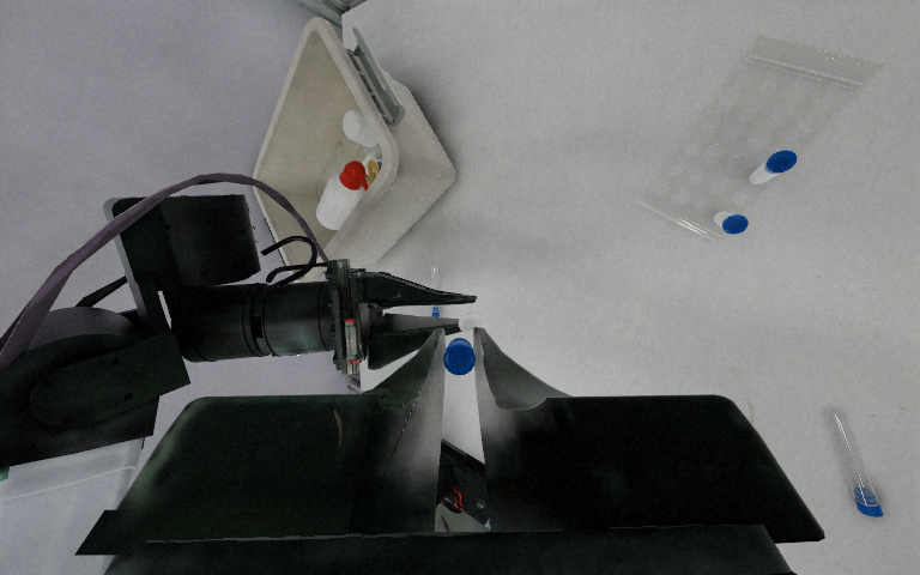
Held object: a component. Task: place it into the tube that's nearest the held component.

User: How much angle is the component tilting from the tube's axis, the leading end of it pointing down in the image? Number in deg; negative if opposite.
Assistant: -0.3

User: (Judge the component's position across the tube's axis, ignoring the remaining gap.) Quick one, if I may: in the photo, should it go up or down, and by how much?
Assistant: Up, 5.4 mm

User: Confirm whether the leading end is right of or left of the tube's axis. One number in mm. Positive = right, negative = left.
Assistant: -4.6

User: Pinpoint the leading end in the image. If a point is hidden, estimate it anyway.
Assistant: [459, 348]

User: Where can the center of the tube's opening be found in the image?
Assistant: [469, 323]

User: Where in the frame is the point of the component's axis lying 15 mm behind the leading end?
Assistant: [459, 358]

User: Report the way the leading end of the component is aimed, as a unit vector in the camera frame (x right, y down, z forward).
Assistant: [0.01, -0.07, 1.00]

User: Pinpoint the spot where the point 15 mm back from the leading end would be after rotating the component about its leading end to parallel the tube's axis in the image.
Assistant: [459, 358]

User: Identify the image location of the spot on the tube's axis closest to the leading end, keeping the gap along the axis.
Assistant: [470, 337]

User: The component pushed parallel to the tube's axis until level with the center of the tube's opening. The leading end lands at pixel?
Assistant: [460, 333]

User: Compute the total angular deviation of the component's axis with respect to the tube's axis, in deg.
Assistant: 0.4°
